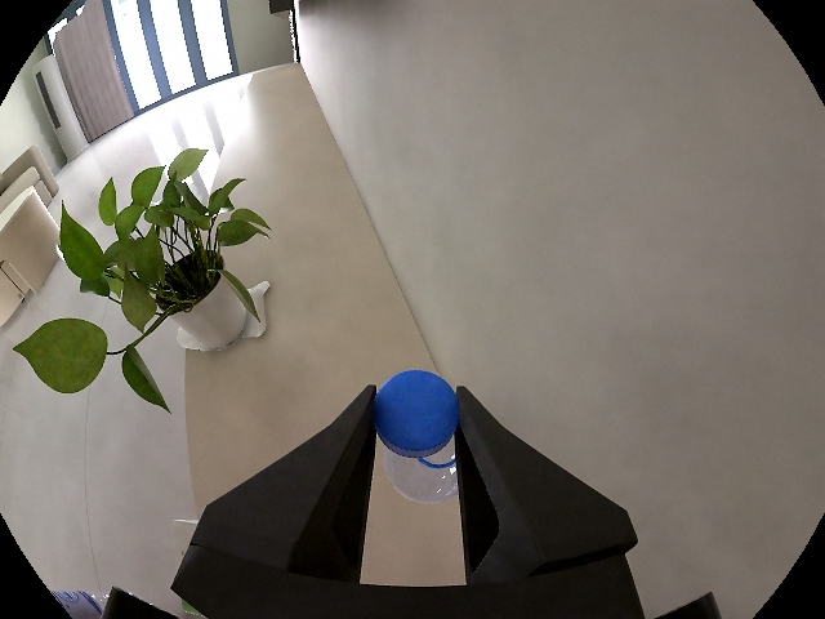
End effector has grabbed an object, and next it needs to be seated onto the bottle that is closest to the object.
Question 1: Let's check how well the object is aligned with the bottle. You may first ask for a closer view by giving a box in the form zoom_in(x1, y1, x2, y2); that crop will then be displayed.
zoom_in(310, 330, 490, 510)
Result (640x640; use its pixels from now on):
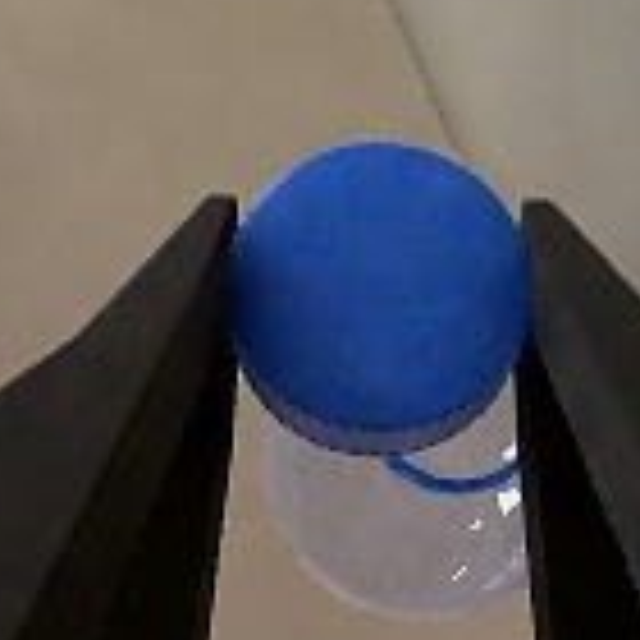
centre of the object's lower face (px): (376, 315)
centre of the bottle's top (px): (467, 384)
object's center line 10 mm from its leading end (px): (378, 287)
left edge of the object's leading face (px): (231, 313)
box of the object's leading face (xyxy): [231, 181, 521, 458]
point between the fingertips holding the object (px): (378, 243)
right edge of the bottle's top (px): (554, 381)
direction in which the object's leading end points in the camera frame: [-0.01, 0.58, 0.82]
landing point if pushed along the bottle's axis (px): (364, 410)

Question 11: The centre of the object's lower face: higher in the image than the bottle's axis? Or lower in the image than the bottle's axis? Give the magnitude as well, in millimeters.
lower, 4 mm

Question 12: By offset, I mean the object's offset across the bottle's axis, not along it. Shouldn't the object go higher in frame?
Yes
